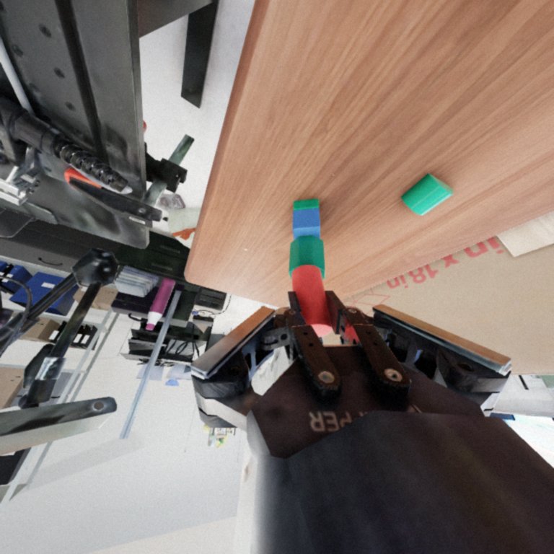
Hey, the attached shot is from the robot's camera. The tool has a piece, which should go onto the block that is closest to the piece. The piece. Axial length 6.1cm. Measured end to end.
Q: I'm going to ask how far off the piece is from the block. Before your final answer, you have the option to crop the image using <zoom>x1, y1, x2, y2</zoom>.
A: <zoom>240, 250, 360, 370</zoom>
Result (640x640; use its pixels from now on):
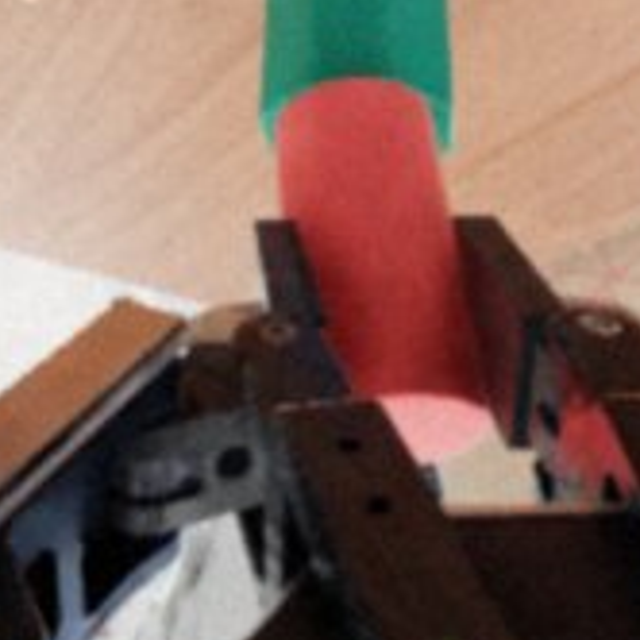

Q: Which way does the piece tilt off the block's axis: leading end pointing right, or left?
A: left

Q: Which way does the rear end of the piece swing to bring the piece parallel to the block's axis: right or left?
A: left

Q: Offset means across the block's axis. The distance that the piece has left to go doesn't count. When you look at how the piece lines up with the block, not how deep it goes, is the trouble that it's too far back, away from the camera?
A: No

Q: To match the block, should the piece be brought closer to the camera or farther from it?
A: Farther

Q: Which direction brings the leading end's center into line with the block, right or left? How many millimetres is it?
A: 1.0 mm right

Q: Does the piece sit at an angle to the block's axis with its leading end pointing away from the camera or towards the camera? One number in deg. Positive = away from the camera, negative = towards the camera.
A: 6

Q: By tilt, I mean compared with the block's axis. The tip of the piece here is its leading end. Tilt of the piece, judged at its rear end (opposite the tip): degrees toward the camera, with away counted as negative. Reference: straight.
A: 6°
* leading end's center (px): (352,127)
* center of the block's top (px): (357,135)
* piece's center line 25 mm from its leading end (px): (367,238)
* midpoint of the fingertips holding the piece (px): (369,269)
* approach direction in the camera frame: [0.07, -0.86, 0.51]
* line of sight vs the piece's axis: 52°
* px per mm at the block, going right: 5.1
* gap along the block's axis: 3.3 mm
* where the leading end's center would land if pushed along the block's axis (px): (351,112)
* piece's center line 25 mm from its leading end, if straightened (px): (353,245)
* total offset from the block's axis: 8.5 mm
